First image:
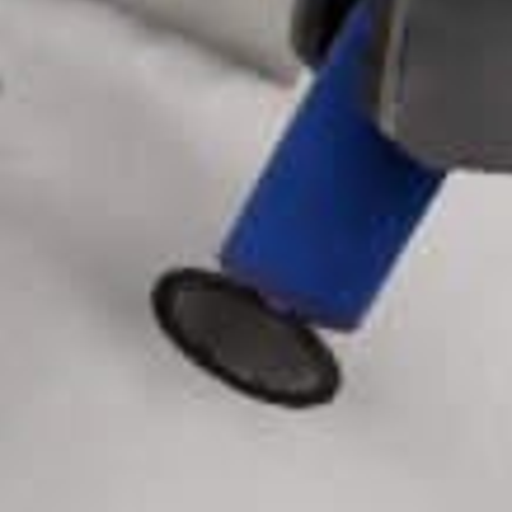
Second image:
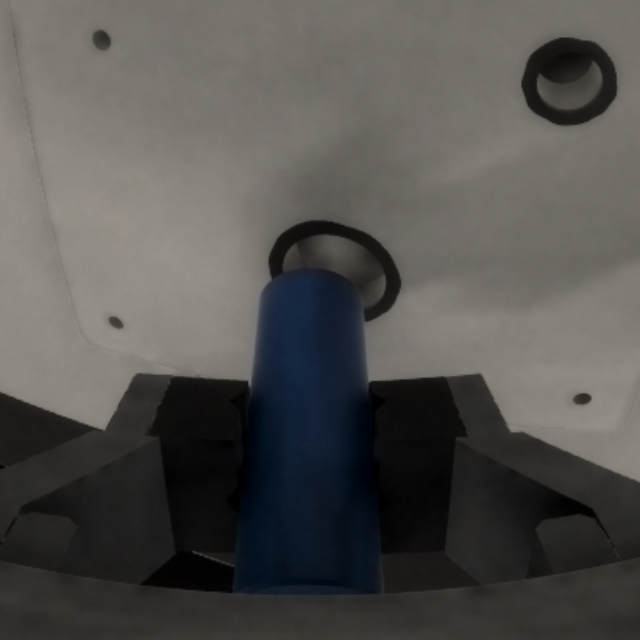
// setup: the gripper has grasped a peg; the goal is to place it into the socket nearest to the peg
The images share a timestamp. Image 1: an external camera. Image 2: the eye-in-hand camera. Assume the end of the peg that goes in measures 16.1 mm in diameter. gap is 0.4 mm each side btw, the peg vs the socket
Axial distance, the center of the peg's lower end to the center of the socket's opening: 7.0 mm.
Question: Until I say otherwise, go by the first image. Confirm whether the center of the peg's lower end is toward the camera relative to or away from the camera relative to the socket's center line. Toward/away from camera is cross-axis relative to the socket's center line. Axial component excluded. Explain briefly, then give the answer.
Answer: The first image: leading end at (285, 294), socket at (248, 335)
The second image: leading end at (311, 304), socket at (333, 276)
Let g be the gap along the axis, d the offset away from the first image's camera, and s the offset to the right in the first image
s ≈ 1.0 mm
In the first image it looks 5.3 mm out along the axis: 0.89 g + 0.46 d = 5.3
In the second image it looks -1.9 mm across the axis (right is positive): 1.0 d - 0.09 s = -1.9
Solving: g = 6.9 mm, d = -1.8 mm
Answer: toward
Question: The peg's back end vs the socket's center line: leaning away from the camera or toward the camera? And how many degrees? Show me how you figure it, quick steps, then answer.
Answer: If it were straight, the peg would be seen about 65° from end-on
It's seen about 78° from end-on
Its back end leans 78 - 65 = 13° away from the camera, so its leading end points toward the camera
Answer: 13 degrees away
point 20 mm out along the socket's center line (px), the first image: (347, 179)
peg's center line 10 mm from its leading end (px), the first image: (333, 207)
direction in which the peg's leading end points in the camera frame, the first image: [-0.50, 0.83, 0.27]
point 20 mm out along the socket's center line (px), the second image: (301, 363)
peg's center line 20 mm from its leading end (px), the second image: (310, 403)
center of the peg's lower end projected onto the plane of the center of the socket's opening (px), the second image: (321, 276)
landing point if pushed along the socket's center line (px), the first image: (252, 347)
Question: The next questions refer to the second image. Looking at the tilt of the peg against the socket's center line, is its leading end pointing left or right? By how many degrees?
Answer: 14 degrees left
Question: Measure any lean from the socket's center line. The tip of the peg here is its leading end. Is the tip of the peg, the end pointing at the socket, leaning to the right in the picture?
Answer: No
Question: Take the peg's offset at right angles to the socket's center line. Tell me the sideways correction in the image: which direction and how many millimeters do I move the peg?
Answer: Right, 1.8 mm
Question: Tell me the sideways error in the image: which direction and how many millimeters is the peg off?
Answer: Left, 1.8 mm
